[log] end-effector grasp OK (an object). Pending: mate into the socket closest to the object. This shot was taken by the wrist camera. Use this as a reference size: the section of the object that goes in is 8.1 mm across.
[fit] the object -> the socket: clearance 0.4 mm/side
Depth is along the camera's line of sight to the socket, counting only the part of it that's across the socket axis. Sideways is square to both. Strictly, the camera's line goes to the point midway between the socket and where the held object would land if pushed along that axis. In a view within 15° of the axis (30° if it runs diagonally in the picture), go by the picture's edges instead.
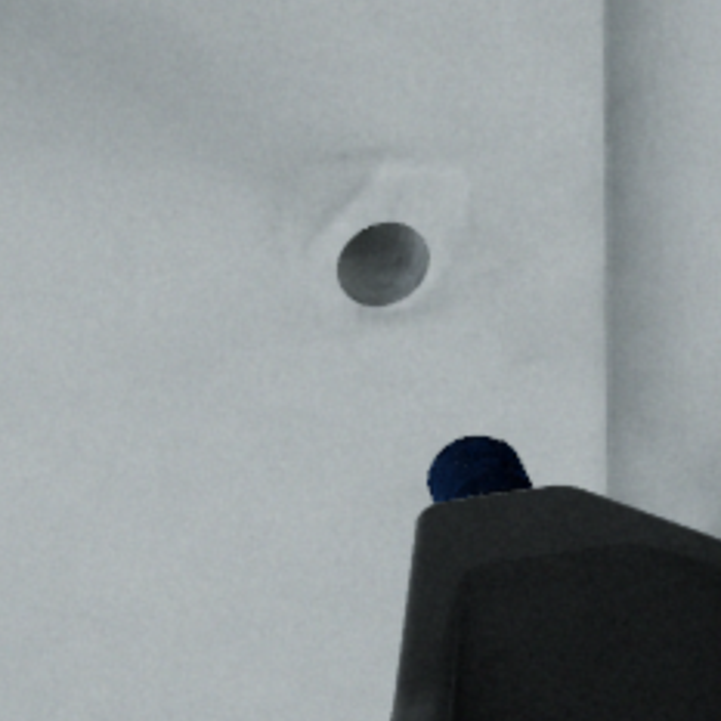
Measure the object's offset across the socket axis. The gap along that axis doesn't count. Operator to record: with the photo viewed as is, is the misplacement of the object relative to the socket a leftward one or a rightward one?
Leftward

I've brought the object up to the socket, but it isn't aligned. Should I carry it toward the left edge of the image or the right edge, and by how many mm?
The right edge, 1.4 mm

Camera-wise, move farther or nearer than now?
Nearer

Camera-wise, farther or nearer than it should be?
Farther

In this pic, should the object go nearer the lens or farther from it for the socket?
Nearer

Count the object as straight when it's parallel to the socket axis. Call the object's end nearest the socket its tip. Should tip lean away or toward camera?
toward

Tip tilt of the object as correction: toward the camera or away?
As correction, the tip should be tilted 9° toward the camera.
